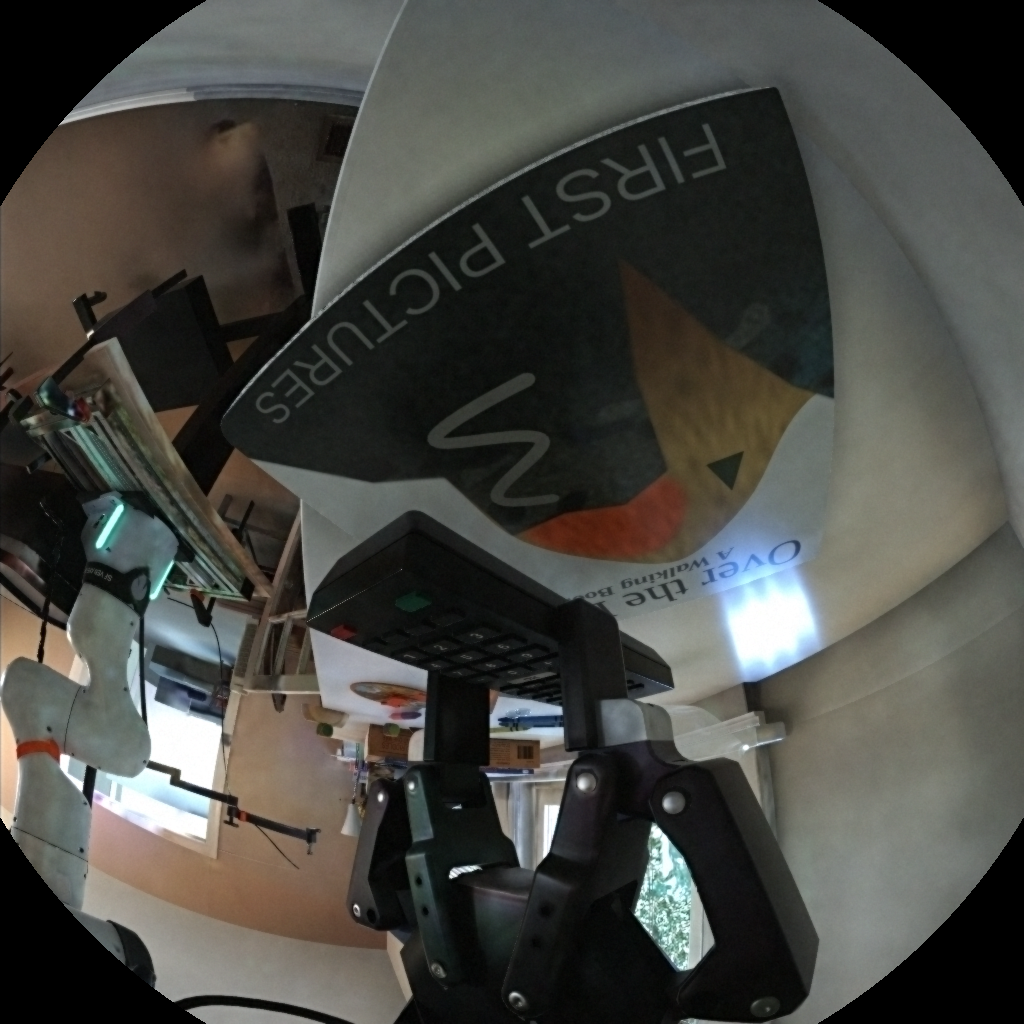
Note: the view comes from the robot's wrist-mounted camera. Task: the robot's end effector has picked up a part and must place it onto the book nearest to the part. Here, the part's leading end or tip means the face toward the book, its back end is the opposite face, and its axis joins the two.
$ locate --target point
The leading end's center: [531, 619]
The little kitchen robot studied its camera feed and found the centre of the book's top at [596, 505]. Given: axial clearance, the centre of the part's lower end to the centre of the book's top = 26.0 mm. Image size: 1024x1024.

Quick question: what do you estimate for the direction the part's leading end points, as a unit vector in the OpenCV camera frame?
[-0.01, -0.78, 0.63]
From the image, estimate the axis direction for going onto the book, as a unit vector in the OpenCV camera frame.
[0.01, -0.78, 0.63]
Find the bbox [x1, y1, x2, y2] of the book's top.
[211, 84, 819, 644]
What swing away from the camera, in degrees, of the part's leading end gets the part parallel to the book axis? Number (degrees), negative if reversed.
0
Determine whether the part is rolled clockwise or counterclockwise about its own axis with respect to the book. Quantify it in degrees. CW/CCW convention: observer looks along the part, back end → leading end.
counterclockwise, 9 degrees
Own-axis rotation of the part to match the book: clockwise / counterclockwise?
clockwise
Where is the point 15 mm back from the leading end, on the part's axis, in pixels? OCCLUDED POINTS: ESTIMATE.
[533, 663]
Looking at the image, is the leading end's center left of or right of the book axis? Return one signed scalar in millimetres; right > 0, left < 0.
-23.2
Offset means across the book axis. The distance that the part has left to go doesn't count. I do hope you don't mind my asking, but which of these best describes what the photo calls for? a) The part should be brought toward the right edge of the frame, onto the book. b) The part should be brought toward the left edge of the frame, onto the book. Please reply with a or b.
a
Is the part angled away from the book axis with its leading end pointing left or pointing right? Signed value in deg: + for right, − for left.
-1
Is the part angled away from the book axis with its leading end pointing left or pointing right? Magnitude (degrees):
left, 1 degree
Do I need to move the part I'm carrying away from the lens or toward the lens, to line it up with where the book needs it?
I need to move it toward the lens.
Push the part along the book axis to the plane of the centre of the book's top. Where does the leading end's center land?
[530, 552]
